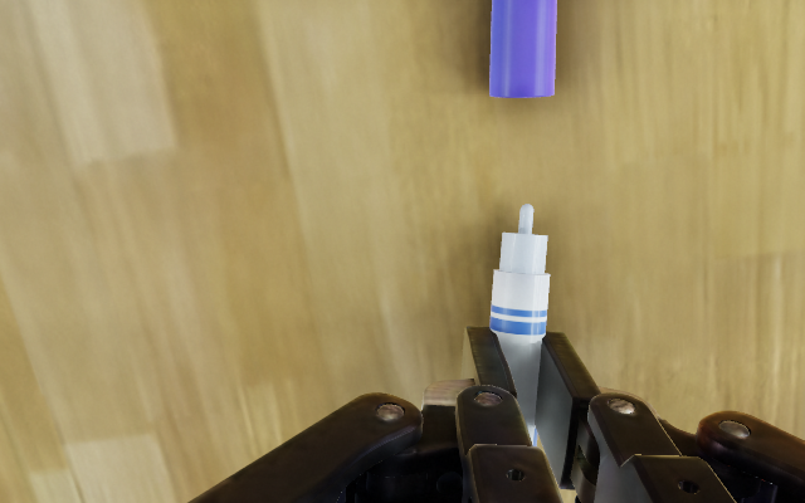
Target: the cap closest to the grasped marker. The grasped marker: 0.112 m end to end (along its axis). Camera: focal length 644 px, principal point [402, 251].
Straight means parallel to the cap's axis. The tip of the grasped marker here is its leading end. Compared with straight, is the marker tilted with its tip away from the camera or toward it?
It's tilted with its tip away from the camera.
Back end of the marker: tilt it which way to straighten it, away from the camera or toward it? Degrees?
Away from the camera, 15°
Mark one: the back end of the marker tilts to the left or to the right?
left
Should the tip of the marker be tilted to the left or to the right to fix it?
The tip should be tilted to the left.
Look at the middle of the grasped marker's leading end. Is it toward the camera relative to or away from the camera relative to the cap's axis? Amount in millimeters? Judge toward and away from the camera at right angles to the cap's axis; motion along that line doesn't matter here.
Hard to tell from this view: somewhere between 5.0 mm toward and 13.0 mm away. A closer look or another angle would help.
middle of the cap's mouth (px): [521, 95]
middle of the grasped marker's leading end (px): [527, 203]
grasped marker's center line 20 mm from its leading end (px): [521, 282]
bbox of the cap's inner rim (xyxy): [494, 93, 549, 97]
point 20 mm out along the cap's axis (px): [519, 179]
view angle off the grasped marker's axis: 88°
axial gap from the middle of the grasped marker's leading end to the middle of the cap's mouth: 26.9 mm
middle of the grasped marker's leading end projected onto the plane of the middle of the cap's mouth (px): [530, 94]
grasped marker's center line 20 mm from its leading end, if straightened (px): [525, 278]
